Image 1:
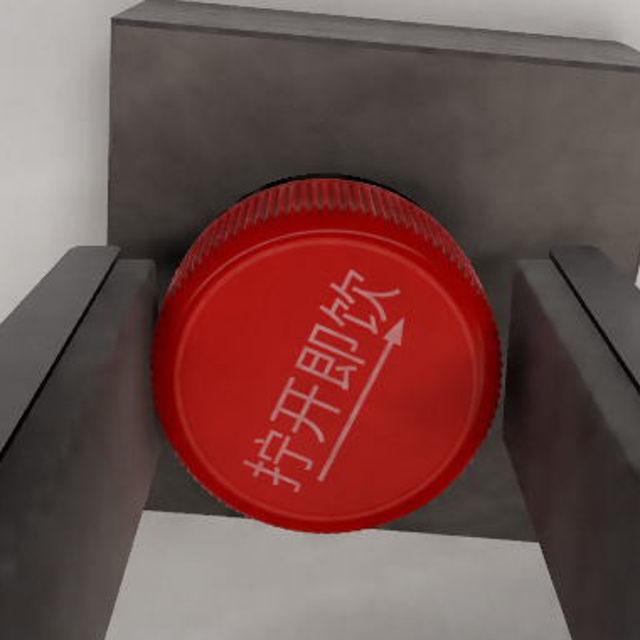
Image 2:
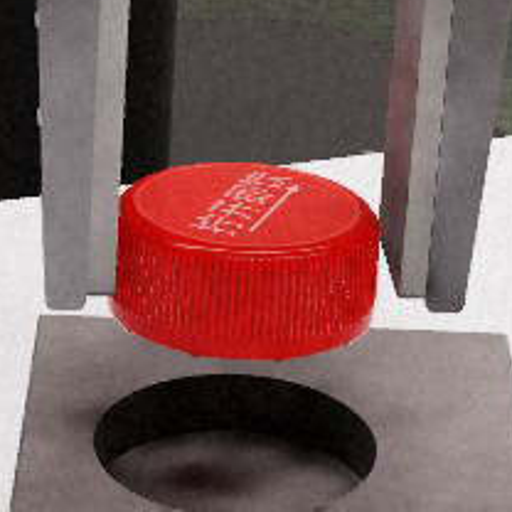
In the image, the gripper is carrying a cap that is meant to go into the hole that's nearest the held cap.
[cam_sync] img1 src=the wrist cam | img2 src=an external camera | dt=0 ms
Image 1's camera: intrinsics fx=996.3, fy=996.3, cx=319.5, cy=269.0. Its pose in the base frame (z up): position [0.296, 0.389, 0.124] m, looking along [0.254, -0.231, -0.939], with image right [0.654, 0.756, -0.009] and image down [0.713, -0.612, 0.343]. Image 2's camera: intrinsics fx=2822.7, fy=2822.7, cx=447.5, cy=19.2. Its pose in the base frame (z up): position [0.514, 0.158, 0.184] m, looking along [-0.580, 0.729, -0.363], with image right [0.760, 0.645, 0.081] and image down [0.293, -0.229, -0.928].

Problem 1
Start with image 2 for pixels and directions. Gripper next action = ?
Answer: Tilt the cap's tail end 4° closer to the camera, pivoting on its leading end. Move the cap 4.1 mm closer to the camera. Then guide it straight in.
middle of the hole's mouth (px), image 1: [324, 314]
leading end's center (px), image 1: [324, 333]
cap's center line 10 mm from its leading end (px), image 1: [326, 373]
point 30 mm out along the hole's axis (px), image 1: [322, 457]
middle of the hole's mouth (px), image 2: [235, 442]
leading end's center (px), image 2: [240, 308]
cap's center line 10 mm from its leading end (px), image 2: [246, 225]
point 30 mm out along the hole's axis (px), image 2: [250, 199]
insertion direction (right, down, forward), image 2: [-0.08, 0.93, 0.36]
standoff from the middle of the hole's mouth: 14.6 mm
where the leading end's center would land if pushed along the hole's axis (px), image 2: [233, 423]
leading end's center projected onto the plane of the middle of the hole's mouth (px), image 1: [325, 278]
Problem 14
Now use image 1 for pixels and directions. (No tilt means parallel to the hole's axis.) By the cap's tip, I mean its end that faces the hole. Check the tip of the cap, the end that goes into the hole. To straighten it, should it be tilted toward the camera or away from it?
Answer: Toward the camera
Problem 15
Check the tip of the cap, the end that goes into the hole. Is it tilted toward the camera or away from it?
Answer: Away from it
